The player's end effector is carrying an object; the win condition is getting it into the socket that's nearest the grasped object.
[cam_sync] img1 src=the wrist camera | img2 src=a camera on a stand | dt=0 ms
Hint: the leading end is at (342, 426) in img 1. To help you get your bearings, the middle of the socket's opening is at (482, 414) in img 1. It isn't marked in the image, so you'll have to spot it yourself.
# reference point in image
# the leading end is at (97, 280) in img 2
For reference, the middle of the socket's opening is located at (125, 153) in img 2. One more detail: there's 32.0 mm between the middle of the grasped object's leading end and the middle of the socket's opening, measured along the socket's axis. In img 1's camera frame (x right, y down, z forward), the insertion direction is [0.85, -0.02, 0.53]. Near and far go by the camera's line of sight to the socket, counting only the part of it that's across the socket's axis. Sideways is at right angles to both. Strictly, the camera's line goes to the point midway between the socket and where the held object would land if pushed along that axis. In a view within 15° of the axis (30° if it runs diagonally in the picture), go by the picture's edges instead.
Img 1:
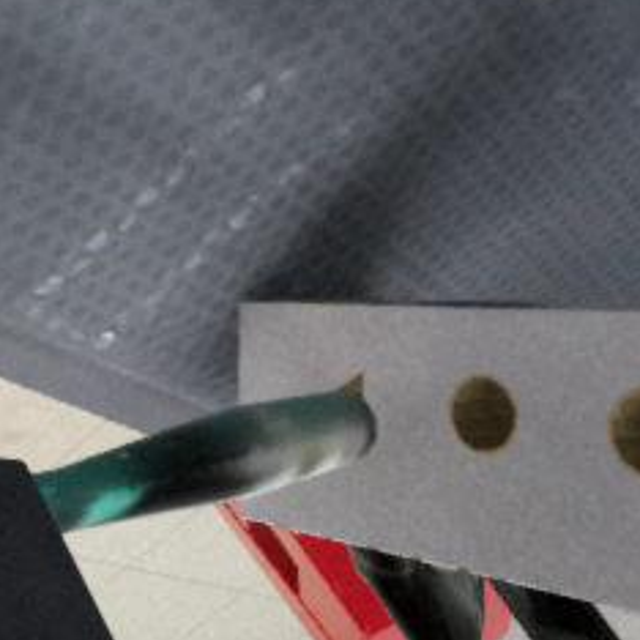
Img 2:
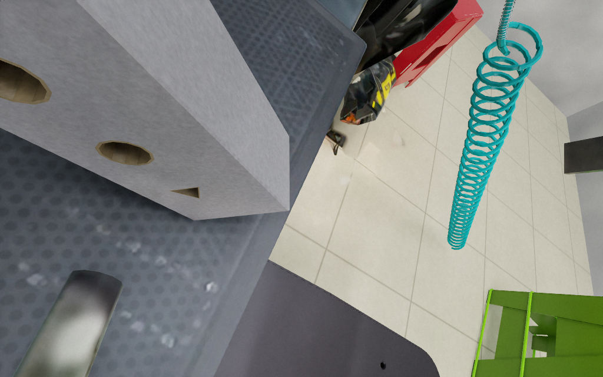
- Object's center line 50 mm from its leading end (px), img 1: (154, 471)
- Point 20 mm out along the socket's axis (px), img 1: (397, 422)
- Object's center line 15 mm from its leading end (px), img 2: (61, 354)
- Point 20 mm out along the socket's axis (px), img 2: (109, 228)
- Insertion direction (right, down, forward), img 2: [-0.02, -0.93, 0.38]
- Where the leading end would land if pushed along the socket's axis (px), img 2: (124, 153)
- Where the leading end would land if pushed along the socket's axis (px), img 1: (483, 413)

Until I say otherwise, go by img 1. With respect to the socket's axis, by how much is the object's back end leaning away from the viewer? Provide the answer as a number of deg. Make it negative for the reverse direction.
-18

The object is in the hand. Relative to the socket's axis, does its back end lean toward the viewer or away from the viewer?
Toward

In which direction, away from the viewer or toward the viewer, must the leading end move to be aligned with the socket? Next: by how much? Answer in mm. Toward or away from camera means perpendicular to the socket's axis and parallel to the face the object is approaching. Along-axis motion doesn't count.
Away, 0.2 mm

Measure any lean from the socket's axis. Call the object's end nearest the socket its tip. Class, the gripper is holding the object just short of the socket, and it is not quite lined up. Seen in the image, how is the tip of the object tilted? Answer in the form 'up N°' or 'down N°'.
up 4°

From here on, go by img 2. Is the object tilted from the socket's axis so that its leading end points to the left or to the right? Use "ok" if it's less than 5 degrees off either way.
Right

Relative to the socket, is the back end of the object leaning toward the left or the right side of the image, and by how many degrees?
Toward the left side, 13 degrees
